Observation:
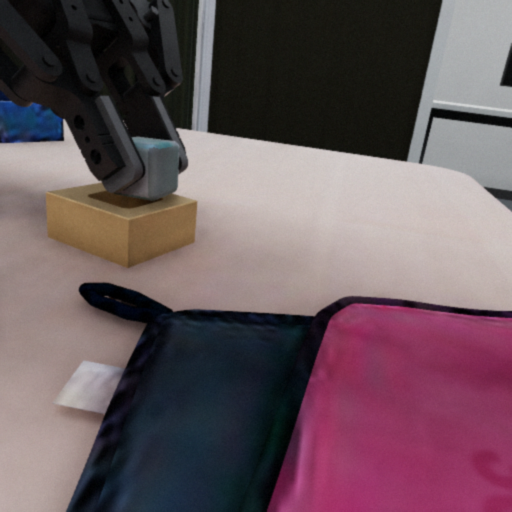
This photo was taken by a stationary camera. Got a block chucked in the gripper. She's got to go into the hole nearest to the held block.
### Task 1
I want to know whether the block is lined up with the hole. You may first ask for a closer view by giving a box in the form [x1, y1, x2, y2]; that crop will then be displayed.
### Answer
[70, 80, 260, 270]
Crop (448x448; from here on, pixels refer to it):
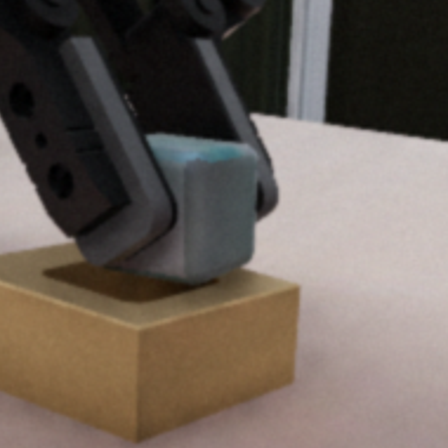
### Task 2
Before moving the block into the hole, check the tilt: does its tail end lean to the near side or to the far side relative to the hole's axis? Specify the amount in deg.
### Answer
2 degrees to the far side
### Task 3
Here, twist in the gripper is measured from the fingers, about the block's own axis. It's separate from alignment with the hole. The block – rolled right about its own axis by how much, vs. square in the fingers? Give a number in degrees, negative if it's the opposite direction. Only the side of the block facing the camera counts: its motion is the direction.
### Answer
9
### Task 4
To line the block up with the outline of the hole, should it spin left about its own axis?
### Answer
Yes
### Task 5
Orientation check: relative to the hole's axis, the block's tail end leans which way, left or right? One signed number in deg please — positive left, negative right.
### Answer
2
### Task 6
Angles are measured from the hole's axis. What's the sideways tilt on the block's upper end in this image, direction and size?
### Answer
Left, 2°
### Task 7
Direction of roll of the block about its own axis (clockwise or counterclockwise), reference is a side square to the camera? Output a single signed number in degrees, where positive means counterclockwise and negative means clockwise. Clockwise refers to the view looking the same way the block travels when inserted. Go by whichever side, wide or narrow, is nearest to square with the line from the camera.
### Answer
-33
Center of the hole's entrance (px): (131, 276)
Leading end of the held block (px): (176, 268)
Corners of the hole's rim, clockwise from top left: (27, 270), (128, 251), (231, 281), (135, 305)
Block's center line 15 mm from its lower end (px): (175, 194)
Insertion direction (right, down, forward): [-0.12, 0.93, 0.36]
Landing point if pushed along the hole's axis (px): (175, 281)
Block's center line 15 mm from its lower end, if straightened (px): (178, 195)
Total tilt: 3 degrees
